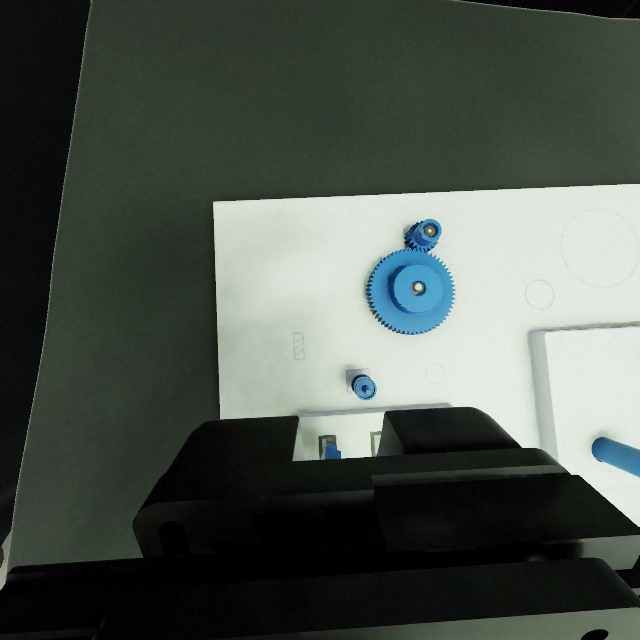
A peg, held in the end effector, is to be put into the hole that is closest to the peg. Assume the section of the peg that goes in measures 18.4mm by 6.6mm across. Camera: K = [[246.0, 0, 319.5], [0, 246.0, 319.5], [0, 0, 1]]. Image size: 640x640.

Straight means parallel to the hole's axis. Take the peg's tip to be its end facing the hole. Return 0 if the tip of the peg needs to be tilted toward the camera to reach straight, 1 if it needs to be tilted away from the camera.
1
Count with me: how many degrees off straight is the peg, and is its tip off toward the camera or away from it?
8.4 degrees, toward the camera.
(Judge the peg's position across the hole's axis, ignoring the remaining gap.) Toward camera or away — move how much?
4.9 mm away from the camera.
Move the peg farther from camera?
Yes
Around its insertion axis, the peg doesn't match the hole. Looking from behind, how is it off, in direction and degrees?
Clockwise by 20.0°
